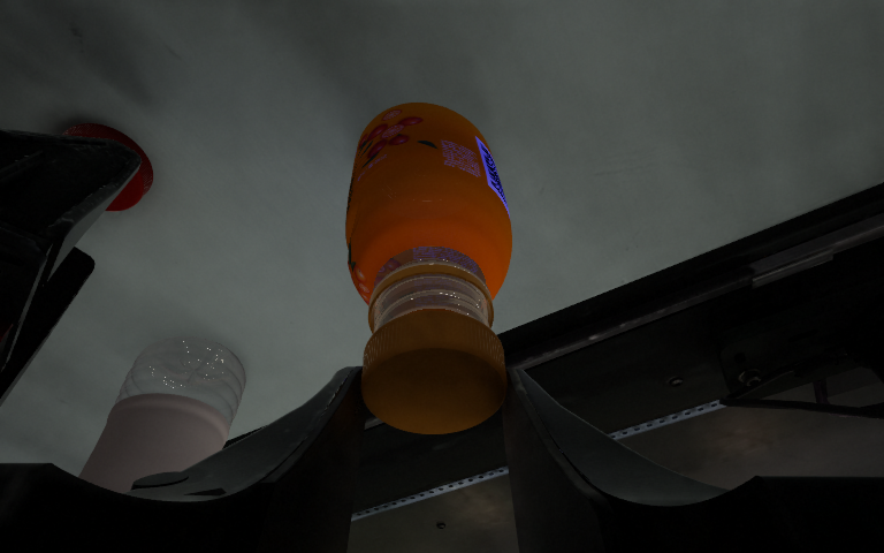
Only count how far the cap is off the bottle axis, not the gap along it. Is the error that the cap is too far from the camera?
No
